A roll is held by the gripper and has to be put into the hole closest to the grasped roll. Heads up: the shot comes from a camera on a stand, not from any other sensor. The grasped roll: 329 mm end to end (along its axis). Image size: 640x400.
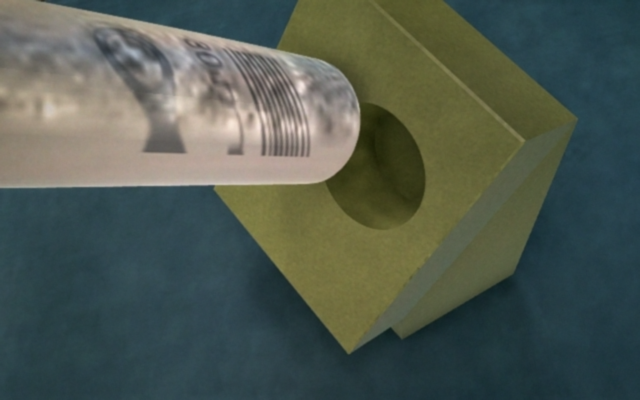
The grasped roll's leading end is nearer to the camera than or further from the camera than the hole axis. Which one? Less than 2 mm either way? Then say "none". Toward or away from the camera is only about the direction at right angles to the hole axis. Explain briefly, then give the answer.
Leading end at (315, 122), hole at (369, 168)
Gap along the axis ≈ 6.4 mm
Pushed straight in, it lands at (329, 118)
Its miss has a component of 23.8 px further from the camera
Scale that way ≈ 2.58 px/mm
Offset = 23.8 / 2.58 = 9.2 mm
Final answer: further
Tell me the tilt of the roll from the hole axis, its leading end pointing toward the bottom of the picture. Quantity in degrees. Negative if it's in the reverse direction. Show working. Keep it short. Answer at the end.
Leading end at (315, 122)
50 mm back along its center line: (171, 107)
If it were straight, that would be at (171, 159)
The difference has a component of 49.2 px toward the top of the picture
At about 4.33 px/mm, that's 49.2 / 4.33 = 11.4 mm
Its back end leans asin(11.4 / 50) = 13° that way, so its leading end points toward the bottom of the picture
Final answer: 13
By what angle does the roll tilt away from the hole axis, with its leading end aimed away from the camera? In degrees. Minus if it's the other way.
5
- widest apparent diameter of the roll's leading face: 121 px
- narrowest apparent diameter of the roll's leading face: 89 px
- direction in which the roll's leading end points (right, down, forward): [0.66, -0.02, 0.75]
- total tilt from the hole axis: 14°
